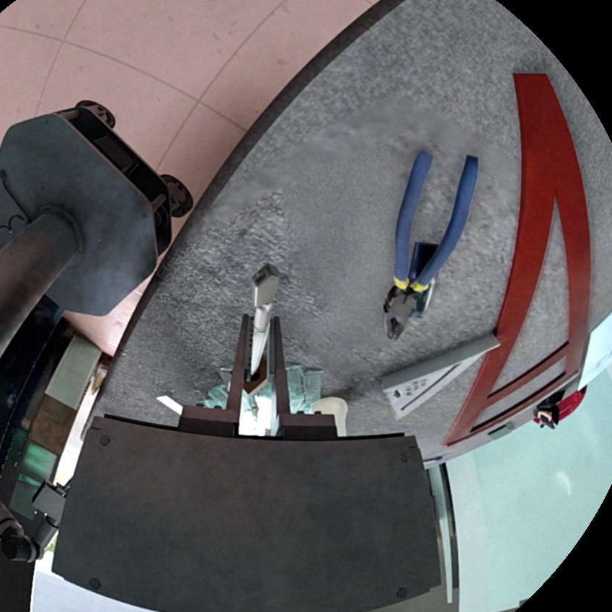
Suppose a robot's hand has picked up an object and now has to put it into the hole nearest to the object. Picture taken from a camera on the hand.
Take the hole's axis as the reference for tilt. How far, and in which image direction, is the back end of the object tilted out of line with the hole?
6° to the right
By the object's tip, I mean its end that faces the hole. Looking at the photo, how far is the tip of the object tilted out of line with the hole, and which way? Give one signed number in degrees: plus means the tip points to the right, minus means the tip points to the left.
-6°
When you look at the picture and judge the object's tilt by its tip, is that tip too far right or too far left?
The tip is too far left.
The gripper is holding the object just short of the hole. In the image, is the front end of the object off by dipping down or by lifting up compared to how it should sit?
down
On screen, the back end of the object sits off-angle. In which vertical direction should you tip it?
Down
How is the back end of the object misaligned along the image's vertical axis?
Tilted up
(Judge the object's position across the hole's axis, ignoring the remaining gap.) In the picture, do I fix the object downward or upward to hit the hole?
Fix it downward in the picture.
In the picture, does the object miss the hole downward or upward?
It misses upward in the picture.
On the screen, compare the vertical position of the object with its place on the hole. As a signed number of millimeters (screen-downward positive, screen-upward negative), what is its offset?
-2 mm
